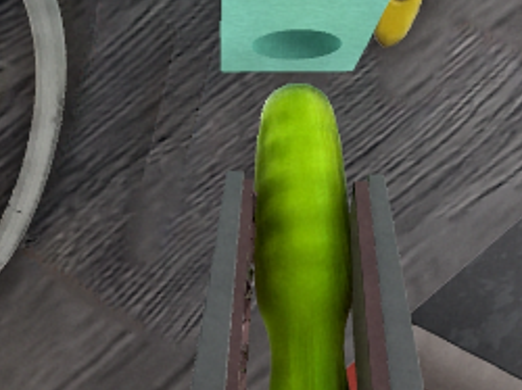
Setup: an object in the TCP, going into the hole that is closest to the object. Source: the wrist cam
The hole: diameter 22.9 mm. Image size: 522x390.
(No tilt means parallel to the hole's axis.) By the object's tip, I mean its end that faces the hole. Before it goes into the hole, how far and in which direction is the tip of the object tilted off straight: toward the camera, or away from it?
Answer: 15° away from the camera
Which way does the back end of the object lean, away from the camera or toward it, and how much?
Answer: Toward the camera, 15 degrees.
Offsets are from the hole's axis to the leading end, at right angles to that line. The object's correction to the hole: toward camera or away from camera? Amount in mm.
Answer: Toward camera, 3.0 mm.
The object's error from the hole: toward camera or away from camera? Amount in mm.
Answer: Away from camera, 3.0 mm.
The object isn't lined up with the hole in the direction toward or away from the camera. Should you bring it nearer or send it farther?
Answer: Nearer
